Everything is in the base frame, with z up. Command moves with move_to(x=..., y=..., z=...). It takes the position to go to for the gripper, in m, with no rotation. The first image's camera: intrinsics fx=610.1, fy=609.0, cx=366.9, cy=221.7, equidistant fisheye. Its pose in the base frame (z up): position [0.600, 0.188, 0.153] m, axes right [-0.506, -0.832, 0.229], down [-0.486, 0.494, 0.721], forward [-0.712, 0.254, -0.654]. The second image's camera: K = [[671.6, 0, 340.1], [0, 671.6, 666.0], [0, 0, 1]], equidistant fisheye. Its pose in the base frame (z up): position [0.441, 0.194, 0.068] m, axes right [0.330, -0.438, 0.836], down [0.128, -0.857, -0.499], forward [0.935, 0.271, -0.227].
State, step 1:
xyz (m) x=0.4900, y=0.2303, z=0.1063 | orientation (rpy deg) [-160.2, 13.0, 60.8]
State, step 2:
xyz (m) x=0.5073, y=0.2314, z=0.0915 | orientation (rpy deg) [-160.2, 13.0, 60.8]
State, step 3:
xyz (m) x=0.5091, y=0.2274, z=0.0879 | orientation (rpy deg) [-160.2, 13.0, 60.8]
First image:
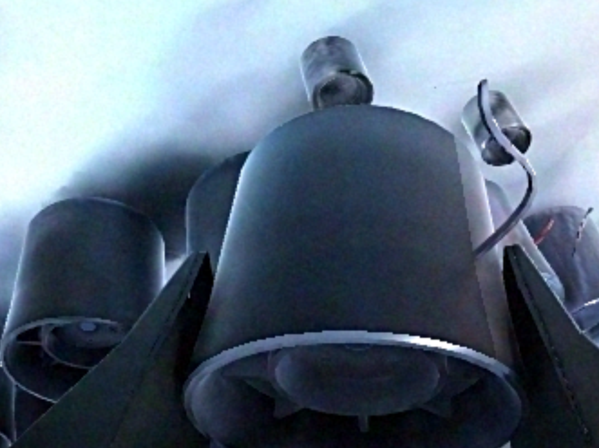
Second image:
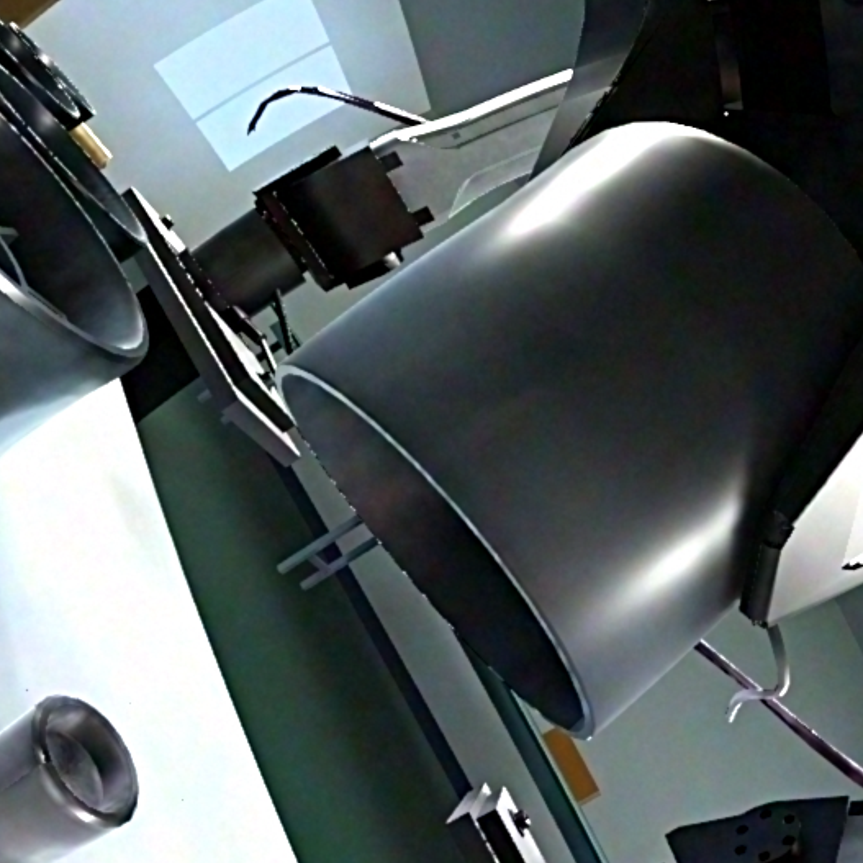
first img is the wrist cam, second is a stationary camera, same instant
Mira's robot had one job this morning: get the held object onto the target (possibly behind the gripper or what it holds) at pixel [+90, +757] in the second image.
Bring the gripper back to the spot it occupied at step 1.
move_to(x=0.4900, y=0.2303, z=0.1063)
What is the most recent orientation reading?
[-160.2, 13.0, 60.8]
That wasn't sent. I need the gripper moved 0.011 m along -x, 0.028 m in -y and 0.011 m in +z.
move_to(x=0.4981, y=0.1994, z=0.0989)
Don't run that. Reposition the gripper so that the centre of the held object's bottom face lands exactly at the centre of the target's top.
move_to(x=0.5020, y=0.2260, z=0.0433)
